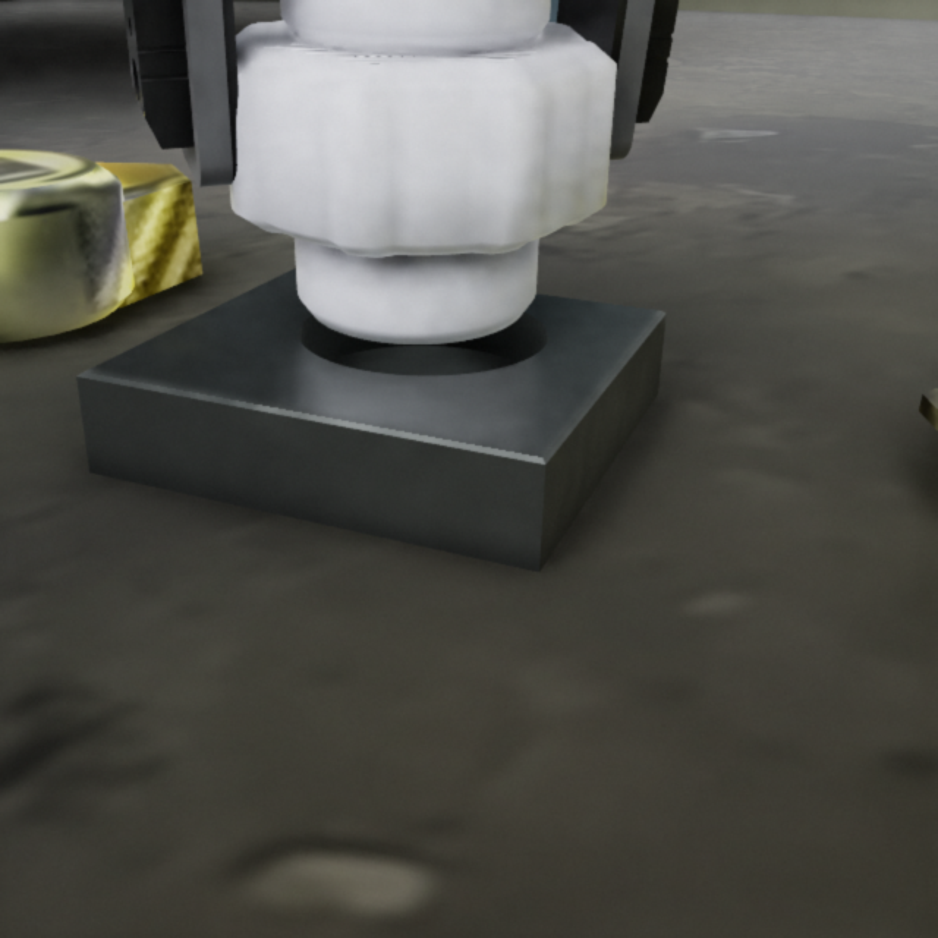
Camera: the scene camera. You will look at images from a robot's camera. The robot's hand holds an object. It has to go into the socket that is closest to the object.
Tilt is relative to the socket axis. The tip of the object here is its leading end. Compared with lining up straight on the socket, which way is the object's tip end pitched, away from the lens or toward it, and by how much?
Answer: Away from the lens, 4°
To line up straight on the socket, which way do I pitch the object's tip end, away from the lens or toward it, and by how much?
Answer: Toward the lens, 4°
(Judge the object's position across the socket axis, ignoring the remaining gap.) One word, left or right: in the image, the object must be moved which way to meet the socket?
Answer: right
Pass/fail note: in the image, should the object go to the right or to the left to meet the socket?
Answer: To the right
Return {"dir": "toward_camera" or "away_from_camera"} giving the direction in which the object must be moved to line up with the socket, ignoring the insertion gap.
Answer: {"dir": "toward_camera"}
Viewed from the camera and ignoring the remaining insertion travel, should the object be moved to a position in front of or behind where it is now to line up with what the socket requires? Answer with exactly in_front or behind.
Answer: in_front
